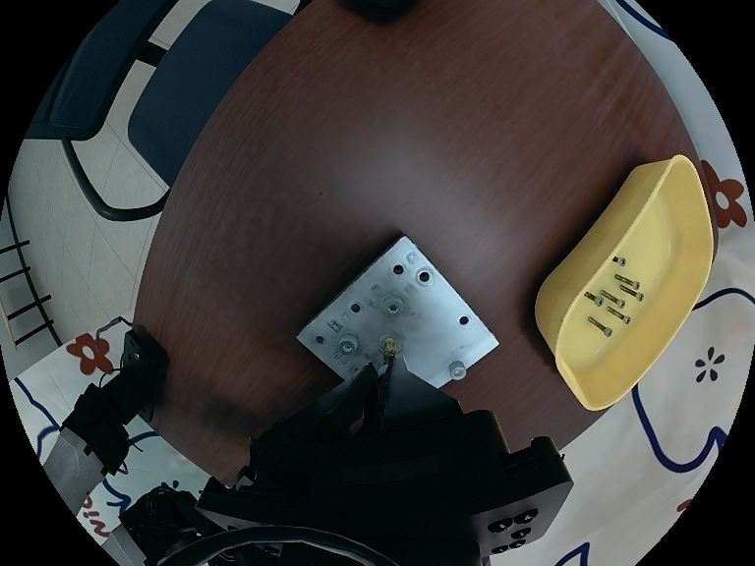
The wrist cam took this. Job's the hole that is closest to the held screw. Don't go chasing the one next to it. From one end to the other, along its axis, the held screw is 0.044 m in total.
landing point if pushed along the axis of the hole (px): [390, 335]
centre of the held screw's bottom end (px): [390, 342]
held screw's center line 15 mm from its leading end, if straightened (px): [389, 354]
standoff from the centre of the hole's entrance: 9 mm
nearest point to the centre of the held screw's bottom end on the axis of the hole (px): [390, 349]
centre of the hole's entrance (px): [390, 342]
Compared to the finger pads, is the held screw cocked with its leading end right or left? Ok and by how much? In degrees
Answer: 0°
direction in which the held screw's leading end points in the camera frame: [0.05, -0.30, 0.95]
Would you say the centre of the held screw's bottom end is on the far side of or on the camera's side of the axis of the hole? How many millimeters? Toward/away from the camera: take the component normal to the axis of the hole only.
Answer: 6 mm to the camera's side
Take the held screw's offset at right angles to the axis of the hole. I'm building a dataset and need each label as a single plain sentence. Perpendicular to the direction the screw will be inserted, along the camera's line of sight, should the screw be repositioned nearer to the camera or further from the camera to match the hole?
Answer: It should be repositioned further from the camera.
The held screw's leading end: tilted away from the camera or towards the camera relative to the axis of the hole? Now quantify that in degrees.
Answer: 1° away
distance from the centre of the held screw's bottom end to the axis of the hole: 6 mm
